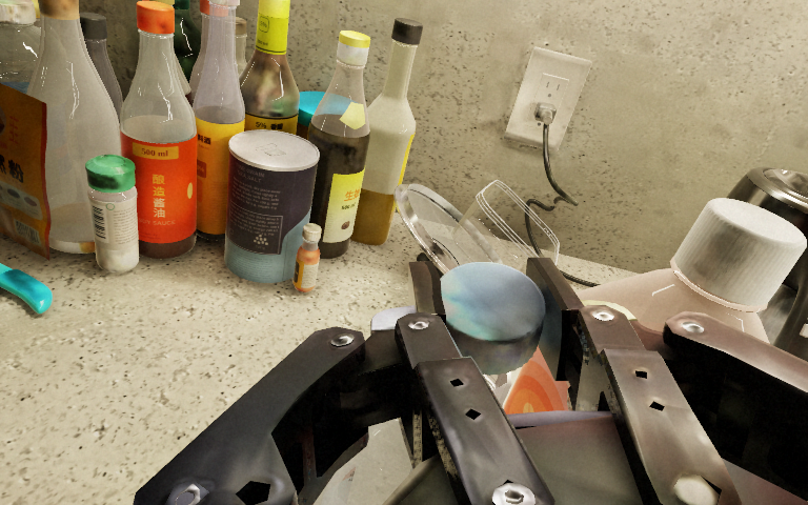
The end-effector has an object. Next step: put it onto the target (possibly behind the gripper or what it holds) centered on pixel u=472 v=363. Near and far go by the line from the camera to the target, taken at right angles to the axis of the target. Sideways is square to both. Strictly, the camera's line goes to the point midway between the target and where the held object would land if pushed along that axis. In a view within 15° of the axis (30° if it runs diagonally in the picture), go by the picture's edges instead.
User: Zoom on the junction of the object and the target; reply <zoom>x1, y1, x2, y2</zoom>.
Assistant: <zoom>390, 240, 580, 430</zoom>
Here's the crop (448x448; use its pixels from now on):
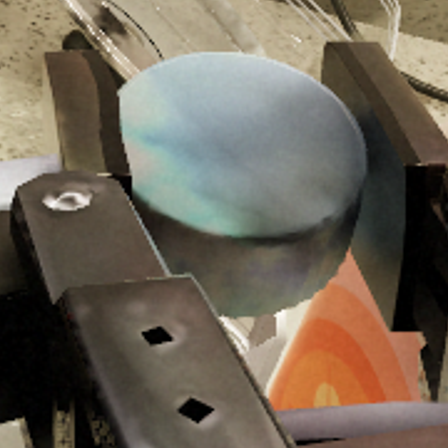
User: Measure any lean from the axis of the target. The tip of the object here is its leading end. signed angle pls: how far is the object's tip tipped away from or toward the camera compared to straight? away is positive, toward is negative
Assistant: +13°
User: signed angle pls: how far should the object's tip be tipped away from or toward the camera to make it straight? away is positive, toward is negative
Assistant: -13°
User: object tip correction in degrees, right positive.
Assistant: -8
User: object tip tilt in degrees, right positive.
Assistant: 8
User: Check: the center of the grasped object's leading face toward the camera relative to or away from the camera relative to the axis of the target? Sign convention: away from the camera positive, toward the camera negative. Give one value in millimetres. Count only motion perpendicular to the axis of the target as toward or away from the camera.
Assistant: 0
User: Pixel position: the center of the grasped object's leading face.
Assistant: x=220, y=214
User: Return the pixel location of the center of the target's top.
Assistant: x=193, y=291
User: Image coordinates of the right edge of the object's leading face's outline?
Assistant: x=347, y=254
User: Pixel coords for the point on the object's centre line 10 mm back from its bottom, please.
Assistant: x=229, y=161
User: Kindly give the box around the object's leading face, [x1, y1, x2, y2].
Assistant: [93, 122, 349, 320]
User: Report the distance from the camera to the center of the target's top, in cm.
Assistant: 17.3 cm
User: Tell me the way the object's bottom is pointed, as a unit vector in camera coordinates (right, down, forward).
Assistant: [-0.01, 0.74, 0.67]
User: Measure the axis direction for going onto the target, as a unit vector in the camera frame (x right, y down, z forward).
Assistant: [-0.21, 0.82, 0.53]
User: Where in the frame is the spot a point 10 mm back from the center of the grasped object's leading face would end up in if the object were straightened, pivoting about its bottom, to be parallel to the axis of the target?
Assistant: x=244, y=154
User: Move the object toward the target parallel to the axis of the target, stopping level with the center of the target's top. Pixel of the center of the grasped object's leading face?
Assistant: x=191, y=288
